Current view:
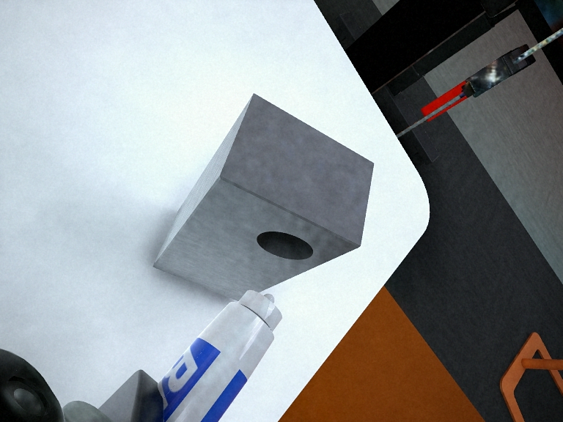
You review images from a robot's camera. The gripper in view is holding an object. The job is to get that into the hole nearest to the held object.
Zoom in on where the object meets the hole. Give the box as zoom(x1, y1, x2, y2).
zoom(100, 72, 450, 422)
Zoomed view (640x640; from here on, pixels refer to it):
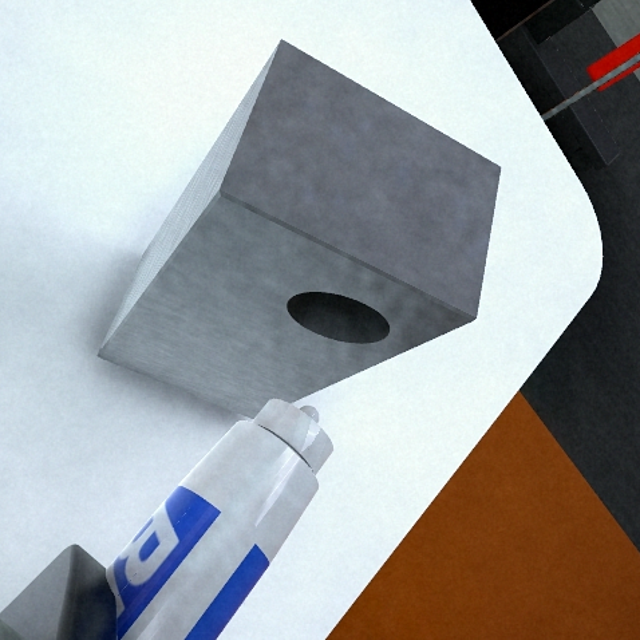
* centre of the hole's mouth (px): (337, 319)
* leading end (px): (314, 408)
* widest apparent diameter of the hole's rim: 106 px
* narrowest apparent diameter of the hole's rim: 44 px
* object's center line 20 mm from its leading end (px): (232, 514)
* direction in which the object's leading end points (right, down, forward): [0.58, -0.64, 0.50]

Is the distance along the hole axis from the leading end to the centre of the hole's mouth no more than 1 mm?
no
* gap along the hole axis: 17.8 mm
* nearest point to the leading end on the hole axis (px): (311, 415)
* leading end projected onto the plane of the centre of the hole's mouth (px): (341, 309)
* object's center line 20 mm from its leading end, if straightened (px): (278, 540)

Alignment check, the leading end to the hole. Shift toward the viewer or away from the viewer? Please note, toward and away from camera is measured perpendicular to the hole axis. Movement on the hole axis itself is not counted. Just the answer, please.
away

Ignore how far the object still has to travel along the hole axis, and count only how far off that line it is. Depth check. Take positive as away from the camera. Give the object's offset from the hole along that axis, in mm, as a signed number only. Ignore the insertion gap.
-4.2

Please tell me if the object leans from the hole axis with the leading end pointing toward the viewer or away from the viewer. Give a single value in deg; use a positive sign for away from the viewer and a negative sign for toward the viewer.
4.0

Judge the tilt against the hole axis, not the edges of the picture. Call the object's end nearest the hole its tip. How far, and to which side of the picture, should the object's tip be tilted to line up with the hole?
21.6° to the left
